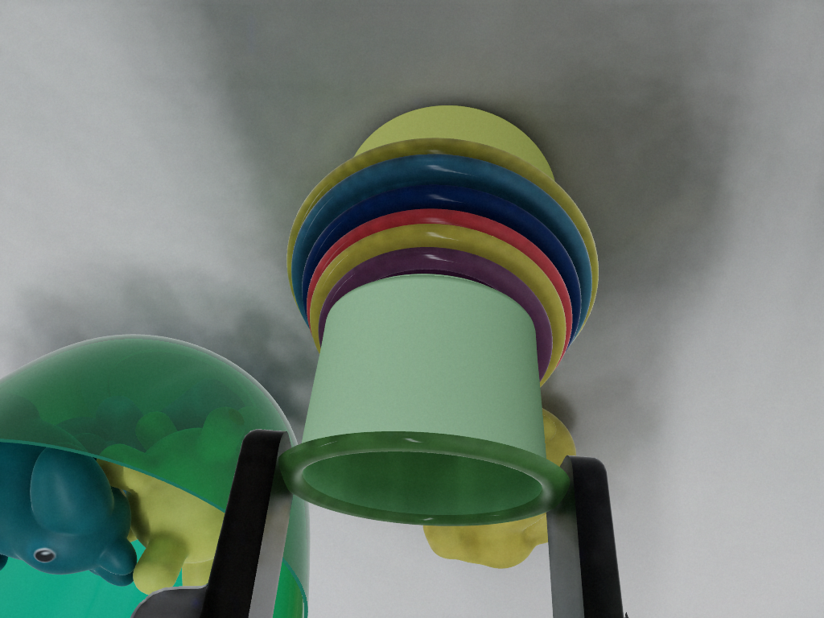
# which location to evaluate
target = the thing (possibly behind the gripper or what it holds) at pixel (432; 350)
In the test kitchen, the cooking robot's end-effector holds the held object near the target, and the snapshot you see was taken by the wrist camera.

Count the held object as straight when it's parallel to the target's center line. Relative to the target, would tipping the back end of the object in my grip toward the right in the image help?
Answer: No

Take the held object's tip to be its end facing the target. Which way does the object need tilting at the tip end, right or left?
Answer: Right

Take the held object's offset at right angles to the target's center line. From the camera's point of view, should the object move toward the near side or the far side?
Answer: Toward the far side.

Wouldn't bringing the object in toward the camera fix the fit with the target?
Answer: No

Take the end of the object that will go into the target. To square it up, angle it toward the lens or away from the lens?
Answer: Away from the lens

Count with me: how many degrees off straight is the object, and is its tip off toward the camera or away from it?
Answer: 20 degrees, toward the camera.
